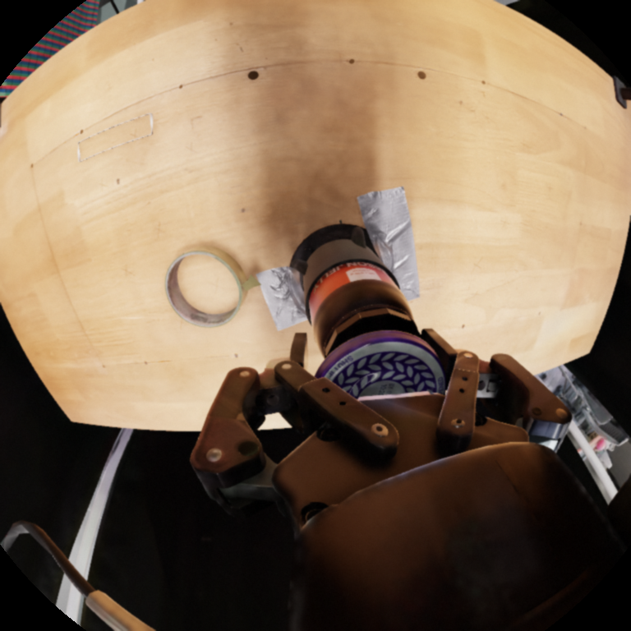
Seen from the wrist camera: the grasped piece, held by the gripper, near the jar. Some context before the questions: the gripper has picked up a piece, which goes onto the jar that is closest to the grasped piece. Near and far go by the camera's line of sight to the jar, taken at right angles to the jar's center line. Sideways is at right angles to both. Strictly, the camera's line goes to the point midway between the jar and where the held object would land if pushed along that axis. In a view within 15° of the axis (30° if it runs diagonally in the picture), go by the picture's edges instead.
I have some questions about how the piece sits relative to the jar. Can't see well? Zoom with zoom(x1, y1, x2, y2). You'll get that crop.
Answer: zoom(200, 230, 460, 490)
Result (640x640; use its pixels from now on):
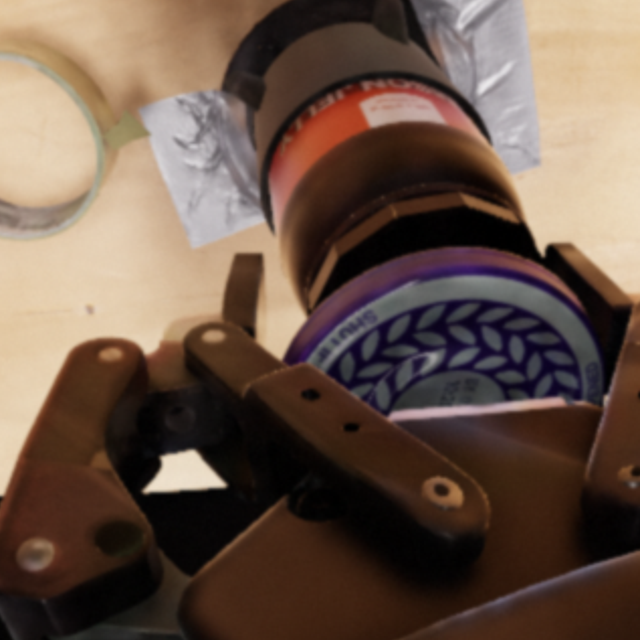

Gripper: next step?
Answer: Tilt the piece's rear end 11 degrees further from the camera, pivoting on its leading end. Shift the piece 5 mm to the right and 6 mm further from the camera. Then guide it straight on.
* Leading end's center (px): (441, 401)
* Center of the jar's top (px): (435, 315)
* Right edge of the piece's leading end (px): (593, 337)
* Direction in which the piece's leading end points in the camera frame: [0.00, -0.33, 0.95]
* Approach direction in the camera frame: [-0.07, -0.49, 0.87]

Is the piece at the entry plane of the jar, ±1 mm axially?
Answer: No
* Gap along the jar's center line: 32 mm
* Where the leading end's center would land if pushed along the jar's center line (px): (407, 305)
